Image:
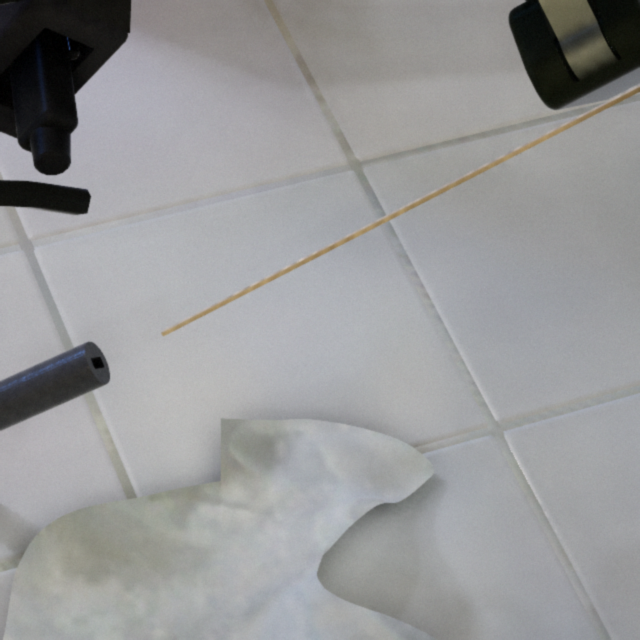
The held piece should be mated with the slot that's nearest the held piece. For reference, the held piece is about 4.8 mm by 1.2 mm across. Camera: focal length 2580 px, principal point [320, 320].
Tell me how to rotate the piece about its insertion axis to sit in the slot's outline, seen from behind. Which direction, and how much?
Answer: Clockwise, 13 degrees
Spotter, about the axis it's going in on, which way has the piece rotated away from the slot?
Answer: Counterclockwise
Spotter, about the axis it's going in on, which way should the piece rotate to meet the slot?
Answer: Clockwise
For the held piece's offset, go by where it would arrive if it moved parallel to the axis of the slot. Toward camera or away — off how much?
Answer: 8.5 mm toward the camera.
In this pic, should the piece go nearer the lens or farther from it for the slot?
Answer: Farther
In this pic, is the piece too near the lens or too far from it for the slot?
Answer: Too near
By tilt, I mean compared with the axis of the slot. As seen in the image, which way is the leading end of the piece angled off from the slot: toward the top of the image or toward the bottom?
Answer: bottom
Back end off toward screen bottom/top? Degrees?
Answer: Toward screen top, 3°
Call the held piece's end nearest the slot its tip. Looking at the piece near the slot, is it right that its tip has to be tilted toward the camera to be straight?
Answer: Yes
